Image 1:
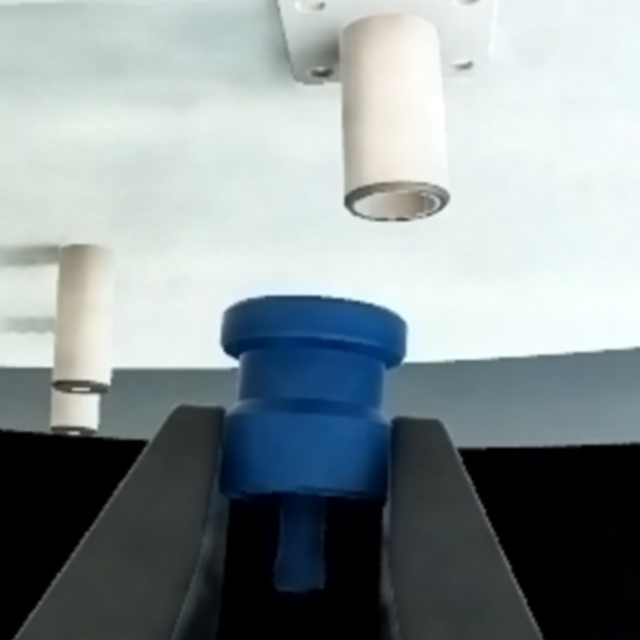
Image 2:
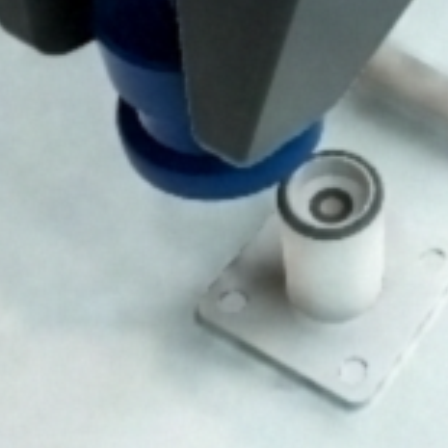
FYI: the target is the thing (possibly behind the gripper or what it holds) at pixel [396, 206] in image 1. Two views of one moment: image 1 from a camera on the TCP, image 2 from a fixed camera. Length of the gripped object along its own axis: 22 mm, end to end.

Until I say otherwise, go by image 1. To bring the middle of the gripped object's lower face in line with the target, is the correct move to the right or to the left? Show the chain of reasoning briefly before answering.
Leading end at (315, 316), target at (396, 206)
Gap along the axis ≈ 8.0 mm
Pushed straight on, it lands at (313, 222)
Its miss has a component of 84.0 px to the left
Scale that way ≈ 12.5 px/mm
Offset = 84.0 / 12.5 = 6.7 mm
Answer: Right

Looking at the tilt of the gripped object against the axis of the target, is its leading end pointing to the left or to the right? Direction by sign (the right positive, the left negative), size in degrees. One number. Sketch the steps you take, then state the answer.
Leading end at (315, 316)
20 mm back along its center line: (299, 566)
If it were straight, that would be at (320, 567)
The difference has a component of 21.0 px to the left
At about 13.4 px/mm, that's 21.0 / 13.4 = 1.6 mm
Its back end leans asin(1.6 / 20) = 5° that way, so its leading end points to the right
Answer: 5

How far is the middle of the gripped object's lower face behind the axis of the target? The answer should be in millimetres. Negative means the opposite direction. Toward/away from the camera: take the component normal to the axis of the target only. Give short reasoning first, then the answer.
Image 1: leading end at (315, 316), target at (396, 206)
Image 2: leading end at (226, 125), target at (330, 191)
Let g be the gap along the axis, d the offset away from image 1's camera, and s the offset to the right in image 1
s ≈ -6.7 mm
In image 1 it looks 8.6 mm out along the axis: 0.94 g + 0.33 d + 0.01 s = 8.6
In image 2 it looks 5.6 mm out along the axis: 0.52 g - 0.66 d - 0.54 s = 5.6
Solving: g = 8.0 mm, d = 3.3 mm
Answer: 3.3

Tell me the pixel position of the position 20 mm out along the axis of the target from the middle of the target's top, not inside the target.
(408, 457)

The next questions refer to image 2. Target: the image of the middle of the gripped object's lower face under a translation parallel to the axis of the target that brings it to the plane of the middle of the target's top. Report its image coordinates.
(234, 181)

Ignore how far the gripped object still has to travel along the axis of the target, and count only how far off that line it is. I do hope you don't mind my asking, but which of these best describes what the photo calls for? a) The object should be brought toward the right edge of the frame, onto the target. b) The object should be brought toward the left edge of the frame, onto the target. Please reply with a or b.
a

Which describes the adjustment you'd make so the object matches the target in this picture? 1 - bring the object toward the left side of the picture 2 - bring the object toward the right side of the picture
2
